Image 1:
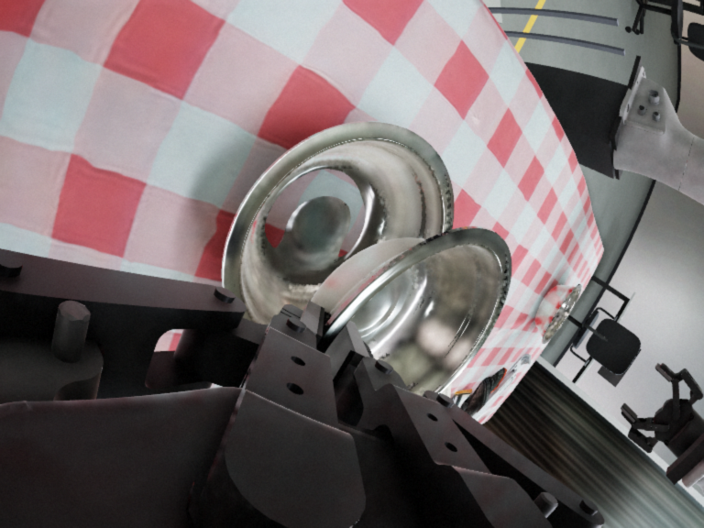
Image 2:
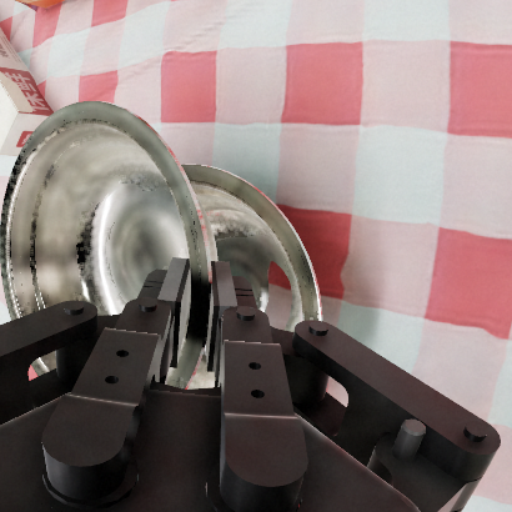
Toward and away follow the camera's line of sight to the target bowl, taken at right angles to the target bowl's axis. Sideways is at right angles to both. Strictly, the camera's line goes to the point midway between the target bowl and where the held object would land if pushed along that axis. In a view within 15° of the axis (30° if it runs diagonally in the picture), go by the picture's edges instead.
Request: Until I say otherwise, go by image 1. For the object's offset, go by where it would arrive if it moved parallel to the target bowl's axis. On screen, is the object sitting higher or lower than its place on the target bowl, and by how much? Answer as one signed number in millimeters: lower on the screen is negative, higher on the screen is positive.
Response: -13 mm

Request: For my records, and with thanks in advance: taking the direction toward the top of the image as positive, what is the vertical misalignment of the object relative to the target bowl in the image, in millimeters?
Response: -13 mm

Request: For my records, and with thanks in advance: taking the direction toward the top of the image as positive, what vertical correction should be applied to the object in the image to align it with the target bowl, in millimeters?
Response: +13 mm

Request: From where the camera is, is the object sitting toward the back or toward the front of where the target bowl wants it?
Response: back

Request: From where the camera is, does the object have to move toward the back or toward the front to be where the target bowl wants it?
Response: front
